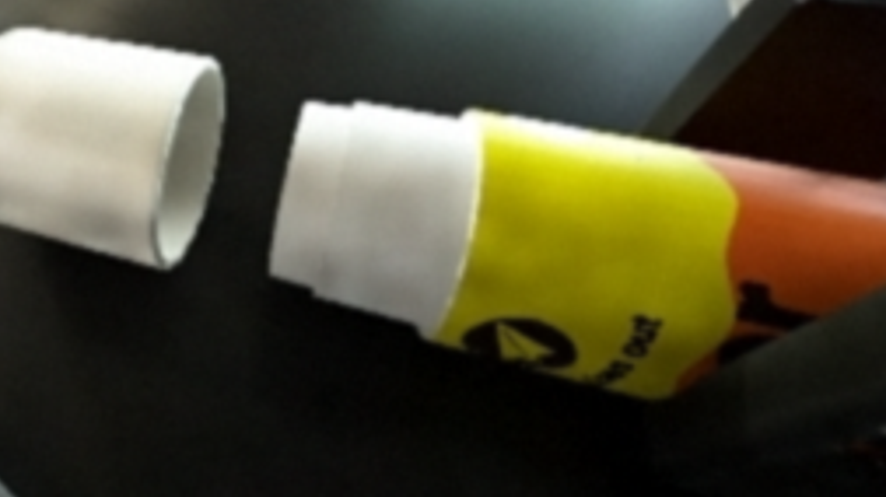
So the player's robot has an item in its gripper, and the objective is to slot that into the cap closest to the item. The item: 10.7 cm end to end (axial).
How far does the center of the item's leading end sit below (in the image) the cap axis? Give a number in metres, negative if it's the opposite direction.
0.0003

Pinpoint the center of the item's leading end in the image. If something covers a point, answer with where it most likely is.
(285, 187)

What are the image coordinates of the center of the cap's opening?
(193, 164)

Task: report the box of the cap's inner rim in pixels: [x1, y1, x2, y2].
[157, 67, 221, 261]

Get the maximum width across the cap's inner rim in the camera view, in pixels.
198 px

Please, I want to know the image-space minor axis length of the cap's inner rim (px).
48 px

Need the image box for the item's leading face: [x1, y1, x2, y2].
[265, 100, 304, 274]

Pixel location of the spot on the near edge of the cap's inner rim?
(165, 157)

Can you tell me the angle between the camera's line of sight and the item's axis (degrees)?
86.2°

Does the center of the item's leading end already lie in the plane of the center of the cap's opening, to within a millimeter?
No

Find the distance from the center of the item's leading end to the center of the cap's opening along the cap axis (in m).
0.0134 m

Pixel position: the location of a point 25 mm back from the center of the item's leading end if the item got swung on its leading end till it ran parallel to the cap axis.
(482, 231)

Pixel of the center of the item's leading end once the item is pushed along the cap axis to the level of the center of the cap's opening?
(192, 166)

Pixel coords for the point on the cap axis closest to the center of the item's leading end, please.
(286, 185)
